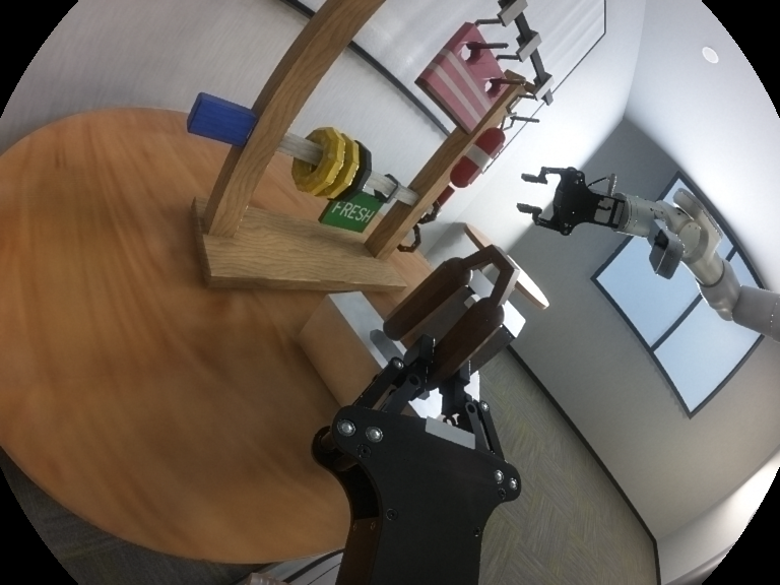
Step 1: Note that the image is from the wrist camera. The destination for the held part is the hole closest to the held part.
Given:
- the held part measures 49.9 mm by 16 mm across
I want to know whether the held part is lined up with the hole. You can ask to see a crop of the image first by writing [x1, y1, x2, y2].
[300, 210, 540, 450]
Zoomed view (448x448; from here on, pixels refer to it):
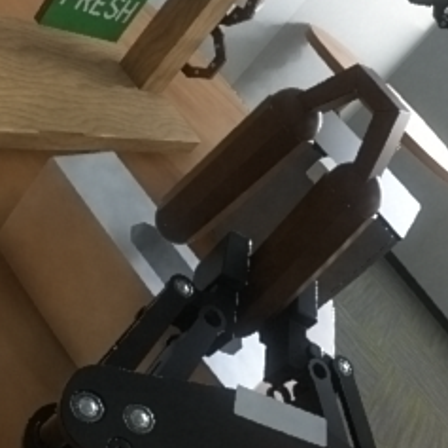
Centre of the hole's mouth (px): (186, 286)
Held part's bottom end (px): (193, 278)
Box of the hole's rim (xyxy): [131, 221, 242, 356]
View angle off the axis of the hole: 56°
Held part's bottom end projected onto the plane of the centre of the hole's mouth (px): (185, 285)
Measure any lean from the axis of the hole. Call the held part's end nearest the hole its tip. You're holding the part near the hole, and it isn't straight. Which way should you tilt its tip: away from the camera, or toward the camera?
toward
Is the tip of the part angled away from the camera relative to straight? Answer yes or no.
yes
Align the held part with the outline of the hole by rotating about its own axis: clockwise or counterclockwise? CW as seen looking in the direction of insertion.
Counterclockwise
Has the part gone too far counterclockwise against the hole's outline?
No
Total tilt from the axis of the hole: 5°
